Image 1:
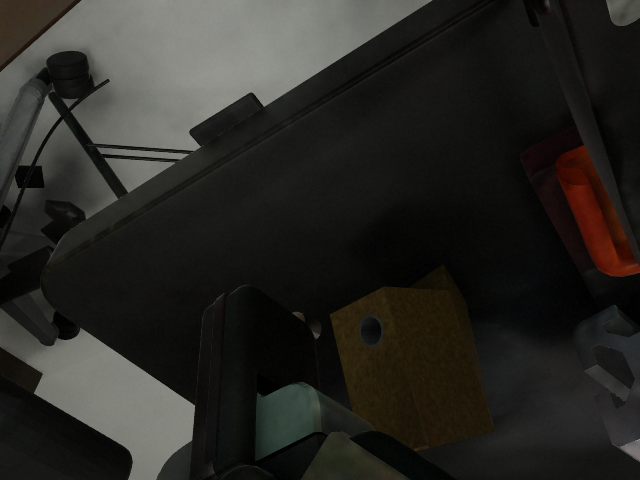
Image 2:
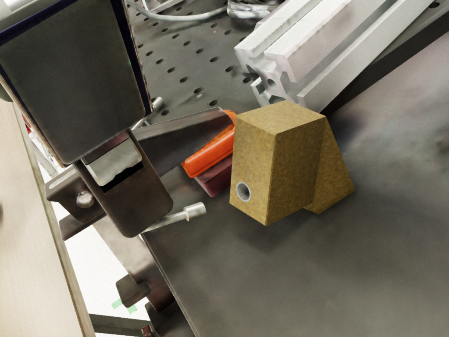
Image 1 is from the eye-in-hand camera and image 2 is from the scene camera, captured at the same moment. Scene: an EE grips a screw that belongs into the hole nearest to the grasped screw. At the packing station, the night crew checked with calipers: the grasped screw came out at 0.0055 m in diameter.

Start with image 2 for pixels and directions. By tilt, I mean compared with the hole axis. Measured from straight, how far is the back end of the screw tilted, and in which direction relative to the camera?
18°, away from the camera
